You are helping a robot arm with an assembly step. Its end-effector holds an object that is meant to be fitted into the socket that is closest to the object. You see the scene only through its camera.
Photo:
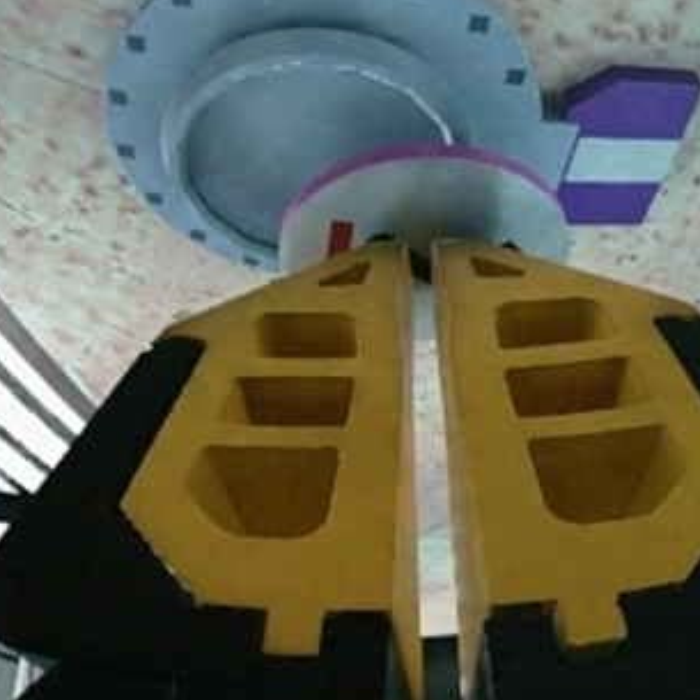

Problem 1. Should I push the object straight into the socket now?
No. Shift the object 15.5 mm to the left and 0.8 mm nearer to the camera. Then slide it straight in.
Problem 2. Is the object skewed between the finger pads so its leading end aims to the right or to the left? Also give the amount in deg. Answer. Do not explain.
0°
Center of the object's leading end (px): (424, 246)
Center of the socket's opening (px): (316, 178)
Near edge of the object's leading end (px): (431, 140)
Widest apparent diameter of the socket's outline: 274 px
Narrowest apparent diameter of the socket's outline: 195 px
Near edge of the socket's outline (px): (309, 65)
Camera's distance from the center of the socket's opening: 11.0 cm
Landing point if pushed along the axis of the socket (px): (418, 181)
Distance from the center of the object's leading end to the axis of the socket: 15.6 mm
